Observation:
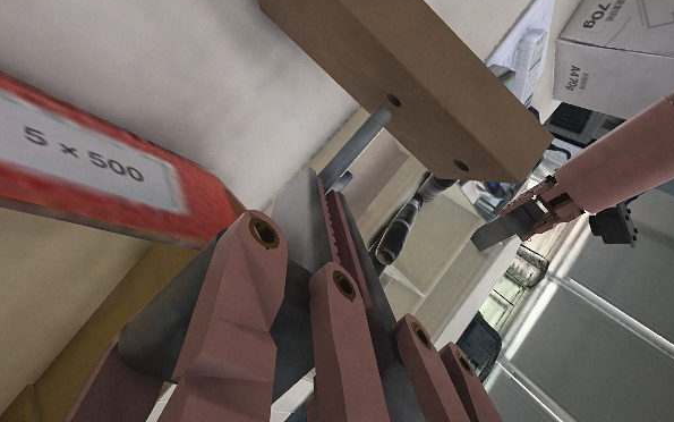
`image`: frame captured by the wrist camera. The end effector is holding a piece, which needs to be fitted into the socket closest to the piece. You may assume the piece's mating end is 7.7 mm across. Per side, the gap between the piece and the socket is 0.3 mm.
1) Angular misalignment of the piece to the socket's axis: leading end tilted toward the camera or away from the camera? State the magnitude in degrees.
5 degrees toward
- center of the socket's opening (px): (394, 100)
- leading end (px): (386, 110)
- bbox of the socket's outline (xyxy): [386, 93, 401, 107]
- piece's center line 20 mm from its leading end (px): (356, 144)
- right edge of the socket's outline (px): (401, 106)
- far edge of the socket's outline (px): (391, 103)
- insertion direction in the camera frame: [0.65, -0.73, 0.19]
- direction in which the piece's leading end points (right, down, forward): [0.66, -0.75, 0.11]
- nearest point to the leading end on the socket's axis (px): (385, 110)
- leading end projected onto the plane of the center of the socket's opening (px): (394, 100)
